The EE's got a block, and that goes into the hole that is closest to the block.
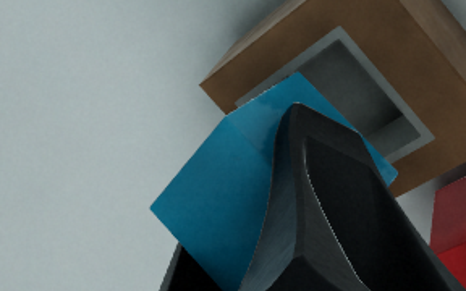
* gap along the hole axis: 23 mm
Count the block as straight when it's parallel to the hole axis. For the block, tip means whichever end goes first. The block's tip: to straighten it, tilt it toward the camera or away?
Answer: Toward, by 4°.
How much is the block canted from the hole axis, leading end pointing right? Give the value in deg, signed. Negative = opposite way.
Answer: 14
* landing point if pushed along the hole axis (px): (323, 122)
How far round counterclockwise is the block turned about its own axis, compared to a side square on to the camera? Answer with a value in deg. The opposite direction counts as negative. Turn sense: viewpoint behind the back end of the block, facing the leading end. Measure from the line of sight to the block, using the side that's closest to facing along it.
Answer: 2
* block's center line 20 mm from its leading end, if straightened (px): (289, 202)
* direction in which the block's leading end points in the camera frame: [0.48, -0.30, 0.83]
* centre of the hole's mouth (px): (331, 120)
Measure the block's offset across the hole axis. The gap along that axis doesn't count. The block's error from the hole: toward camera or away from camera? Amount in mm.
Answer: Away from camera, 2 mm.
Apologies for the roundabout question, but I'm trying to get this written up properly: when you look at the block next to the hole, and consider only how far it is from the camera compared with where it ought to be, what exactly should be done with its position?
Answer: Move it closer to the camera
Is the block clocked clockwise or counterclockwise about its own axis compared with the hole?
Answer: counterclockwise
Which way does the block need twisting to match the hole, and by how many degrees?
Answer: Clockwise, 12°
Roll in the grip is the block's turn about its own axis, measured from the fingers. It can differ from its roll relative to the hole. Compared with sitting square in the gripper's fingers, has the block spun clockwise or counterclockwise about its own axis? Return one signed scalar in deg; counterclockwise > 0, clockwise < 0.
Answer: 1
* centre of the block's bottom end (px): (306, 161)
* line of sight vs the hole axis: 32°
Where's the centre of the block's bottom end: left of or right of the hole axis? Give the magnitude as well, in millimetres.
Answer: 2 mm left
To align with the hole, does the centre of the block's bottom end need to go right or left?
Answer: right
